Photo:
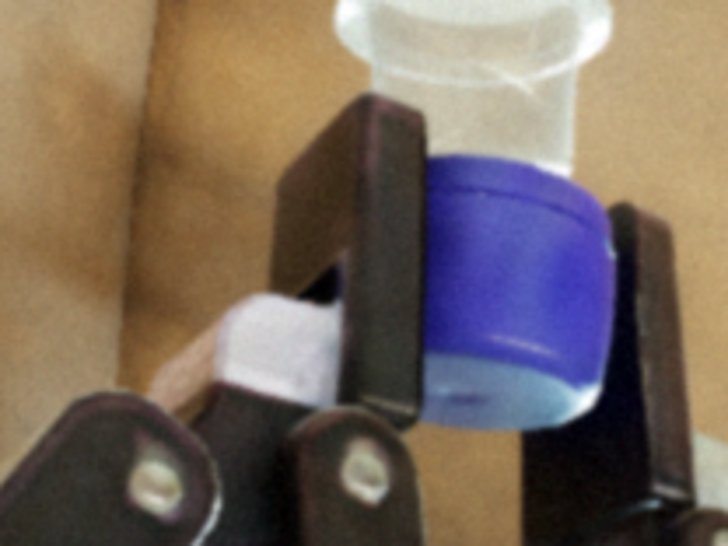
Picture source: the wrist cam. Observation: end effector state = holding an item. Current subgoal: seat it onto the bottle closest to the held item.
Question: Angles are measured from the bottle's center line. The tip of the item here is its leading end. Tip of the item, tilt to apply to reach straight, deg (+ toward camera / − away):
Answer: 8°
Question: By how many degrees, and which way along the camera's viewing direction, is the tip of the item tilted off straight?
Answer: 8° away from the camera
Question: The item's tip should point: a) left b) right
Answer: a
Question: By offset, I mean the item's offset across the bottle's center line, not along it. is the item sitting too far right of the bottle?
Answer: yes
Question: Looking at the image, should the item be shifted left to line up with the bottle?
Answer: Yes
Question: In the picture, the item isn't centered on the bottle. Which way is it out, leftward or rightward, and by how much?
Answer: Rightward, 1.5 mm
